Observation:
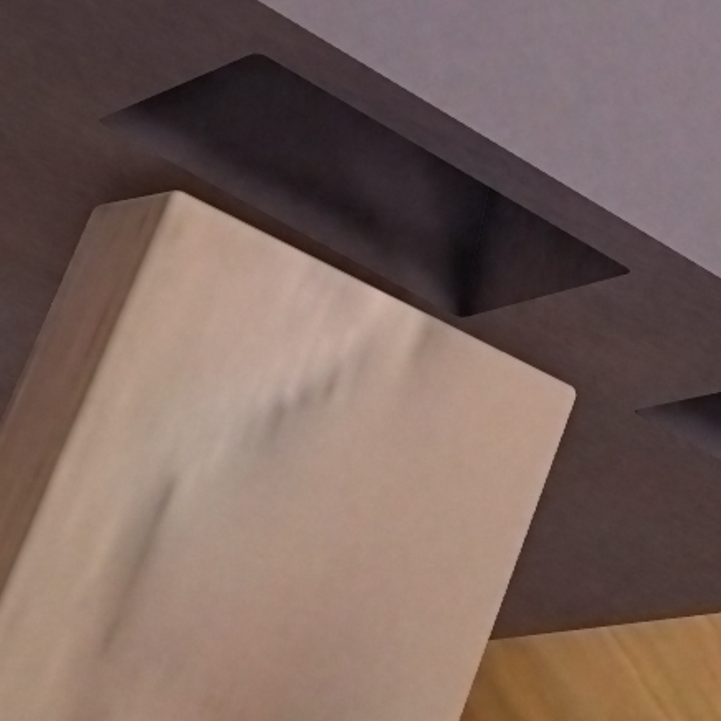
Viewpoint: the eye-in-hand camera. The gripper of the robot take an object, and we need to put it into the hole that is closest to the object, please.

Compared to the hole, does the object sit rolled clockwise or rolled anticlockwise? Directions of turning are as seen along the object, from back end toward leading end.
anticlockwise
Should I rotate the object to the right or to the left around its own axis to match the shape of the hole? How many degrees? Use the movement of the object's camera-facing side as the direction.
right, 10 degrees
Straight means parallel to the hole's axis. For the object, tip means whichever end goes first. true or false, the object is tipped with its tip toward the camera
true
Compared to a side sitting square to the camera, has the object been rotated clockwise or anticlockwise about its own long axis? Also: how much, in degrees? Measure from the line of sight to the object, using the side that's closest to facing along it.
clockwise, 22 degrees
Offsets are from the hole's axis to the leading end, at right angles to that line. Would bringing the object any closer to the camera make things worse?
No
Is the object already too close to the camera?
No
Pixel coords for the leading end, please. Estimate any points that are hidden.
(336, 293)
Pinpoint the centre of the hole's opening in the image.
(368, 197)
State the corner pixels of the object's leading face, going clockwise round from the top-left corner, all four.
(93, 201), (177, 184), (583, 387), (472, 387)
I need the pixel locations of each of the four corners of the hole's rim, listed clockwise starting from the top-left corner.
(95, 120), (257, 51), (634, 272), (460, 318)
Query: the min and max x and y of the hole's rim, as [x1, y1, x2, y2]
[95, 51, 634, 318]
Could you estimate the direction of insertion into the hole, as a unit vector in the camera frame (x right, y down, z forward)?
[0.19, -0.86, 0.47]
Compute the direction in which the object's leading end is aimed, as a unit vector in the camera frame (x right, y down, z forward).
[0.36, -0.89, 0.29]
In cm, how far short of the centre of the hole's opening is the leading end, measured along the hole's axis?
0.6 cm
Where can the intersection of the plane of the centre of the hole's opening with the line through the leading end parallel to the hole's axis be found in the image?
(356, 207)
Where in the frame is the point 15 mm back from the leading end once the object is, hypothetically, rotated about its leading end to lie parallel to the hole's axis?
(283, 525)
